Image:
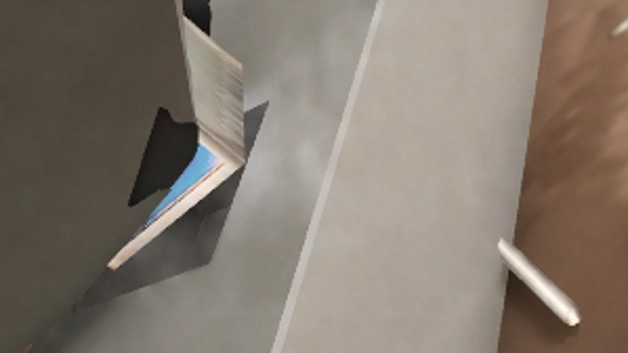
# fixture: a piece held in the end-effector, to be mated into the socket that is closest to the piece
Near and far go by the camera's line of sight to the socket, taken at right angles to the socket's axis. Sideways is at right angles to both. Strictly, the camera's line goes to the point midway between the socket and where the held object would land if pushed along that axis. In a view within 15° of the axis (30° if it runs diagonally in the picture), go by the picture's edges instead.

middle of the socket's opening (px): (171, 205)
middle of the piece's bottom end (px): (180, 163)
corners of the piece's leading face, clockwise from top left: (127, 163), (242, 65), (244, 163), (113, 270)
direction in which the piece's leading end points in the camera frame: [0.66, 0.59, 0.47]
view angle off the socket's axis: 66 degrees
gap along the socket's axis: 2.1 mm
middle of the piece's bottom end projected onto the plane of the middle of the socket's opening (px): (193, 175)
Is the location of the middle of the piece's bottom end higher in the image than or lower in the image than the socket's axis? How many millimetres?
higher, 4.2 mm
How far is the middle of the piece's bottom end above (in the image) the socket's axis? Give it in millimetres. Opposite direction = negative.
4.2
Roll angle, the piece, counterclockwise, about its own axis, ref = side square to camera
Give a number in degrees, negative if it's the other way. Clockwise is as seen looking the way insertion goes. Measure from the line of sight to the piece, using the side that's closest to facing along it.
-26
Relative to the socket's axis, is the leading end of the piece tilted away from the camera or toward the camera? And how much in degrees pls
toward, 2 degrees
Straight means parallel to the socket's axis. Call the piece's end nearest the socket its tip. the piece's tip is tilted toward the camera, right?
yes
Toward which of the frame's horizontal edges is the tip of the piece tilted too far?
Toward the top edge
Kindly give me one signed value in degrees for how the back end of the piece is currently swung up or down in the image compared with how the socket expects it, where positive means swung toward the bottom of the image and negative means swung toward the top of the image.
+3°
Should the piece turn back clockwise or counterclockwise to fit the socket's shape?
clockwise
